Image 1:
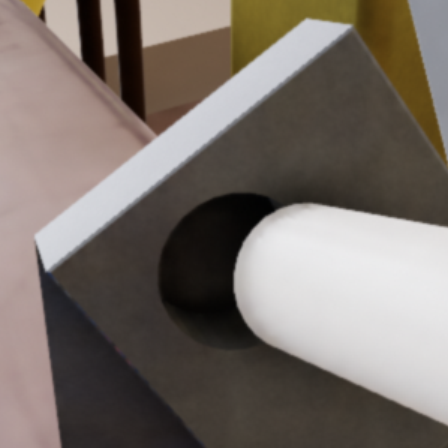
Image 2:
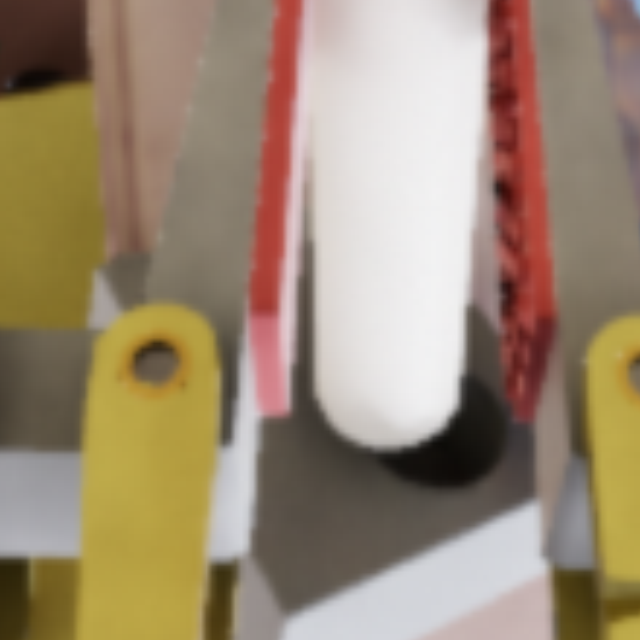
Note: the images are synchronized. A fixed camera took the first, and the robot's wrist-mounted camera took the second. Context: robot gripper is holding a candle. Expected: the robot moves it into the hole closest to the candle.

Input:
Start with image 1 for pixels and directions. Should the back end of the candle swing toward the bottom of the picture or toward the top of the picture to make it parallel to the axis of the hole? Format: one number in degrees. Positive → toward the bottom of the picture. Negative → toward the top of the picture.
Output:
6
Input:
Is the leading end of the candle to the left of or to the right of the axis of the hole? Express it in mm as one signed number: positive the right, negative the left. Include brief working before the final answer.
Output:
Leading end at (299, 276), hole at (238, 272)
Gap along the axis ≈ 5.5 mm
Pushed straight in, it lands at (289, 267)
Its miss has a component of 50.4 px to the right
Scale that way ≈ 5.99 px/mm
Offset = 50.4 / 5.99 = 8.4 mm
=> 8.4
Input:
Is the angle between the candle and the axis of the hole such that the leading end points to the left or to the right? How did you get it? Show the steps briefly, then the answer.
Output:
Leading end at (299, 276)
30 mm back along its center line: (401, 308)
If it were straight, that would be at (366, 335)
The difference has a component of 36.3 px to the right
At about 7.03 px/mm, that's 36.3 / 7.03 = 5.2 mm
Its back end leans asin(5.2 / 30) = 10° that way, so its leading end points to the left
=> left
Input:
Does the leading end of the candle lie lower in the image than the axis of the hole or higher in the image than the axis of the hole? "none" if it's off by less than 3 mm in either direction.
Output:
none
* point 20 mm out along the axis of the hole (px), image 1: (273, 308)
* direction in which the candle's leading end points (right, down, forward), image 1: [-0.47, -0.14, 0.87]
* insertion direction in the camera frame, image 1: [-0.31, -0.25, 0.92]
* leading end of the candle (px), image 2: (387, 386)
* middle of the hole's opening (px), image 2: (430, 418)
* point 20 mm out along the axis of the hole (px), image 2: (457, 332)
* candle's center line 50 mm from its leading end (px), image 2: (395, 166)
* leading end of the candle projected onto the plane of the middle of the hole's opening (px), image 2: (381, 409)
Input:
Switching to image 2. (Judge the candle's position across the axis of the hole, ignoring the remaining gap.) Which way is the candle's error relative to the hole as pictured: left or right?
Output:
Left
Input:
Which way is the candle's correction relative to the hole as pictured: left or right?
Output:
Right
